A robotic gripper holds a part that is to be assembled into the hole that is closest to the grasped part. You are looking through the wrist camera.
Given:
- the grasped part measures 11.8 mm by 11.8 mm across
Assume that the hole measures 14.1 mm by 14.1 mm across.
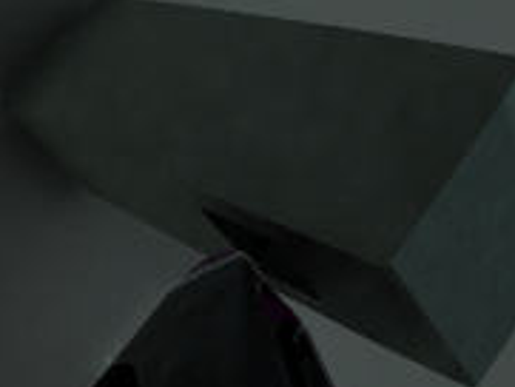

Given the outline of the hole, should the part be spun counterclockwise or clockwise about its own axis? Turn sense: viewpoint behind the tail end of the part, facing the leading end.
clockwise
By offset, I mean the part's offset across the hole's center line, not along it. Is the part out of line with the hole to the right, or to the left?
right
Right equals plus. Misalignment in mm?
3.1 mm
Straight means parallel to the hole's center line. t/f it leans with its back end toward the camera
false
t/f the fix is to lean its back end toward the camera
true
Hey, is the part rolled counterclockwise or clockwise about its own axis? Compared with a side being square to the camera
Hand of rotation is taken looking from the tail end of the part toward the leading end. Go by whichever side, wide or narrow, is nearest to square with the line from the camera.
clockwise
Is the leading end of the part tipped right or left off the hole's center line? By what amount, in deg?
right, 9 degrees
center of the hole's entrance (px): (259, 253)
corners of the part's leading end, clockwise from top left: (226, 238), (284, 301), (313, 333), (249, 265)
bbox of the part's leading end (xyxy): [226, 238, 313, 333]
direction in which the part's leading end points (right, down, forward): [0.74, -0.67, 0.10]
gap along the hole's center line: 2.4 mm
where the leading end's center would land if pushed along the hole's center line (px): (280, 269)
